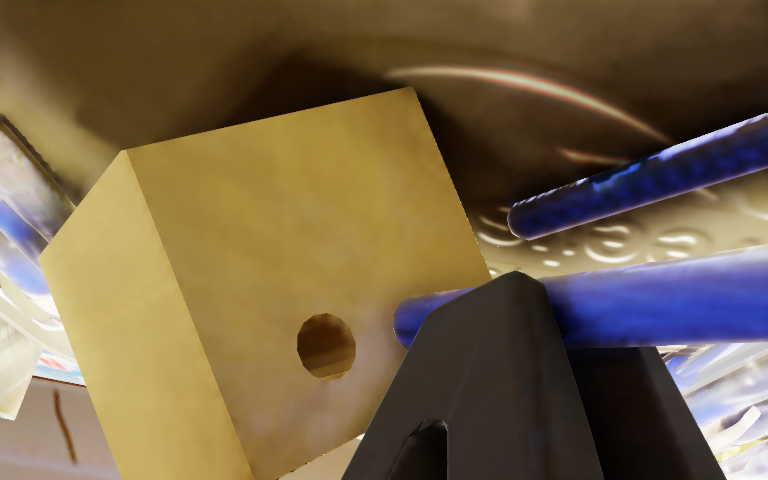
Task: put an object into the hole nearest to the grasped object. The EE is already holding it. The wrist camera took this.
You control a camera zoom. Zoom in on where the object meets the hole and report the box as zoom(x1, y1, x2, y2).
zoom(200, 80, 530, 410)
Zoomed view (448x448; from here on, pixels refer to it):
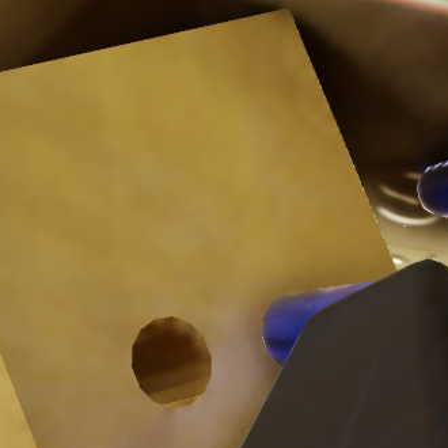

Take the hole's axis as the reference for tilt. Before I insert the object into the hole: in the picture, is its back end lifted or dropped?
Dropped

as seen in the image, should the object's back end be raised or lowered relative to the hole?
it should be raised.

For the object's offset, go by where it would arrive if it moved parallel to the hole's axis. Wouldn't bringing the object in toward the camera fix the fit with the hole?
Yes

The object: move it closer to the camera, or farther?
Closer

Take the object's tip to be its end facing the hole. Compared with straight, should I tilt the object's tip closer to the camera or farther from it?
Closer to the camera.
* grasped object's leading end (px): [284, 331]
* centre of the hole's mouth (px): [172, 361]
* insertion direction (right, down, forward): [-0.53, 0.26, 0.81]
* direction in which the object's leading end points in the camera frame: [-0.48, 0.13, 0.87]
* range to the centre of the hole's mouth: 10.1 cm
